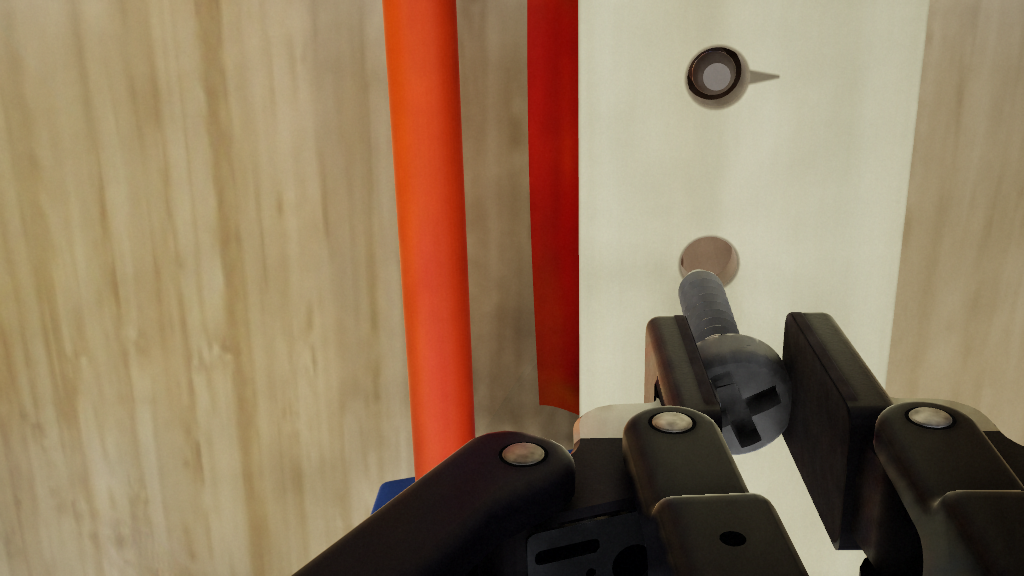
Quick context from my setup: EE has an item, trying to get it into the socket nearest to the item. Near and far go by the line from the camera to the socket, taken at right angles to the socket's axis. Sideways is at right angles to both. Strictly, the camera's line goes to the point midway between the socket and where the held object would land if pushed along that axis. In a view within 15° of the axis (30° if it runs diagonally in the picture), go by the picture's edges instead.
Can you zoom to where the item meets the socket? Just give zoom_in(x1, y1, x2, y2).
zoom_in(600, 190, 780, 370)
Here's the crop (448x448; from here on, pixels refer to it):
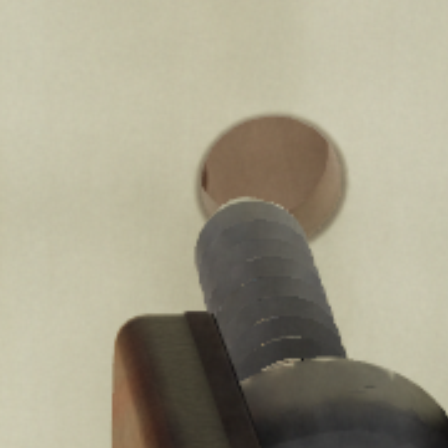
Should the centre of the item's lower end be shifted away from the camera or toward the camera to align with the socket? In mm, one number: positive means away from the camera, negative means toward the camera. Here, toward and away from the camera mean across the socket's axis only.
2
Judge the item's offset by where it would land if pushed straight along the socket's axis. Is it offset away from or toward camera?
Toward
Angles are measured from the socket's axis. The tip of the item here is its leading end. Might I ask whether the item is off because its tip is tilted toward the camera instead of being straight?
Yes
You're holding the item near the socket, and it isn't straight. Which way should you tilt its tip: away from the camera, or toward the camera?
away
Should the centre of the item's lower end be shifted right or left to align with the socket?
right
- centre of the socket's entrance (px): [271, 184]
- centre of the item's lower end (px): [243, 228]
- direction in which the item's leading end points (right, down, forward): [0.04, -0.42, 0.91]
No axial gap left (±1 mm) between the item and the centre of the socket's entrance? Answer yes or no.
no
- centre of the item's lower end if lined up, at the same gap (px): [290, 238]
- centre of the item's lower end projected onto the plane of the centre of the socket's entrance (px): [227, 175]
